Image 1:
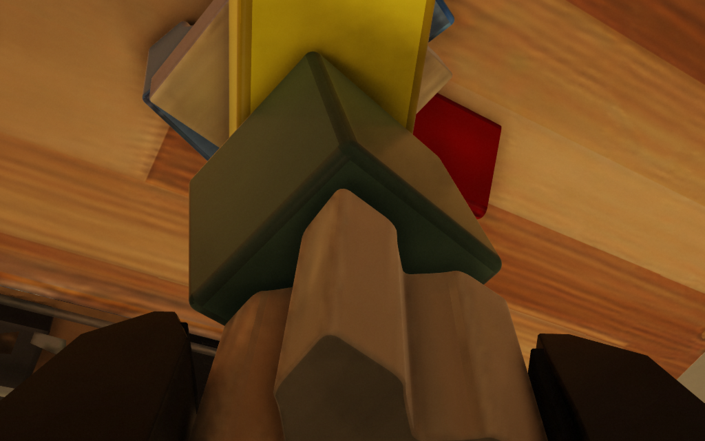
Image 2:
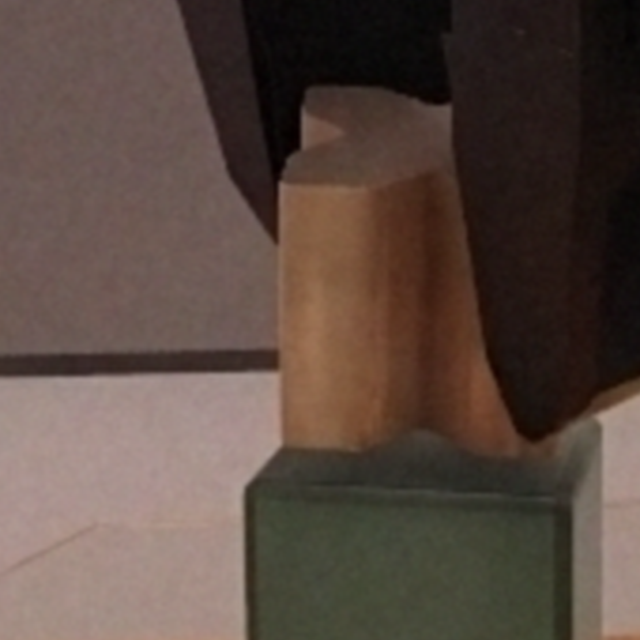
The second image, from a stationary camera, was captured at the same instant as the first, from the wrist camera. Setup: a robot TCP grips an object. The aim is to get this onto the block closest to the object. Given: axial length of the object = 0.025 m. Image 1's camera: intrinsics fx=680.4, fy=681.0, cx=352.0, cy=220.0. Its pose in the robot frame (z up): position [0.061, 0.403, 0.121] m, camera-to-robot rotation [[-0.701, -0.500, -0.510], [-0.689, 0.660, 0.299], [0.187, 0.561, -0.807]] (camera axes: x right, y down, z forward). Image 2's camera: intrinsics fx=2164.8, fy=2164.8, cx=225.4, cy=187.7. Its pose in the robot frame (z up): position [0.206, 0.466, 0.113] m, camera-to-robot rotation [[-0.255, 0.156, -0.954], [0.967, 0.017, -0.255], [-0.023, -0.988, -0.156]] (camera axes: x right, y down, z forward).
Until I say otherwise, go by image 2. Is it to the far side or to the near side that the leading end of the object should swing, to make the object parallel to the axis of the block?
Near side
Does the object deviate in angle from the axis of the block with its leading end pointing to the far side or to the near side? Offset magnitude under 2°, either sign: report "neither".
Far side
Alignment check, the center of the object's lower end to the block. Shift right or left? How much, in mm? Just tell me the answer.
0.3 mm right
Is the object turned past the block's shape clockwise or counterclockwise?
counterclockwise
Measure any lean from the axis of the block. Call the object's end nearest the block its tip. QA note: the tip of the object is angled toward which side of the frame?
Left
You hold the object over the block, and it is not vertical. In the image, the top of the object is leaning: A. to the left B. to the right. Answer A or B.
B
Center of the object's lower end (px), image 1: [362, 316]
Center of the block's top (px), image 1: [352, 289]
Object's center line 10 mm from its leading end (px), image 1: [360, 373]
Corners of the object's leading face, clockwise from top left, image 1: [341, 183], [511, 301], [379, 424], [218, 330]
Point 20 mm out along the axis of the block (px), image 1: [390, 416]
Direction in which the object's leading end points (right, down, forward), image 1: [0.03, -0.47, 0.88]
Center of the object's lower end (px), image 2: [427, 389]
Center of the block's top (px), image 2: [430, 444]
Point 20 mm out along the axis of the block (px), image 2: [428, 231]
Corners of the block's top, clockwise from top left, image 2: [312, 398], [603, 410], [572, 500], [238, 482]
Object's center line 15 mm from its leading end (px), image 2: [430, 240]
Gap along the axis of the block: 5.3 mm
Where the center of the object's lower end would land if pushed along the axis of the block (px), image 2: [427, 445]
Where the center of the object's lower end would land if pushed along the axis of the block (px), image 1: [353, 287]
